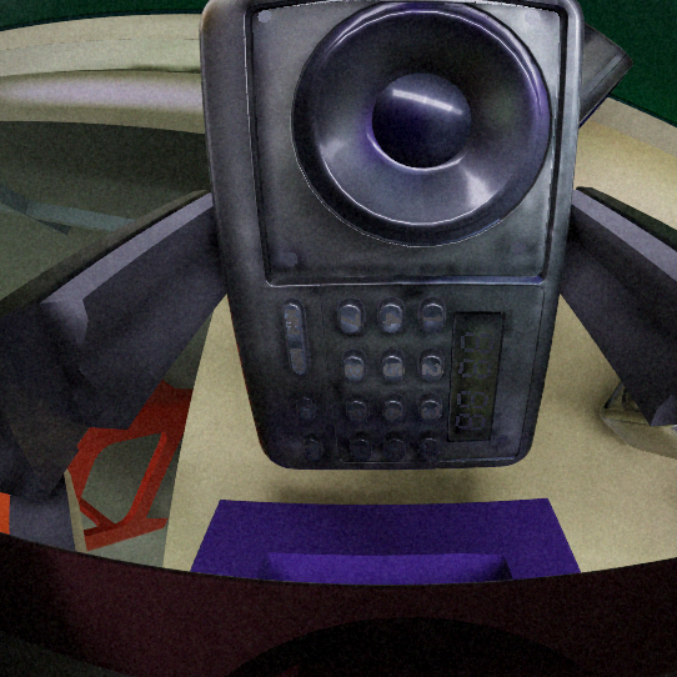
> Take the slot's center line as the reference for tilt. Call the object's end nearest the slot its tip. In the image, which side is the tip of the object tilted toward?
Right

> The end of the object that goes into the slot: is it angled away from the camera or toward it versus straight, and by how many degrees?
Away from the camera, 9°

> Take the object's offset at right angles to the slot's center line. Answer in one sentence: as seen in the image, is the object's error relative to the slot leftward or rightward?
Its error is rightward.

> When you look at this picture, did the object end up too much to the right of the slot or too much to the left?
right

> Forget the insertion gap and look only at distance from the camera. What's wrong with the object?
Too far from the camera.

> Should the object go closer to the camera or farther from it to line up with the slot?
Closer
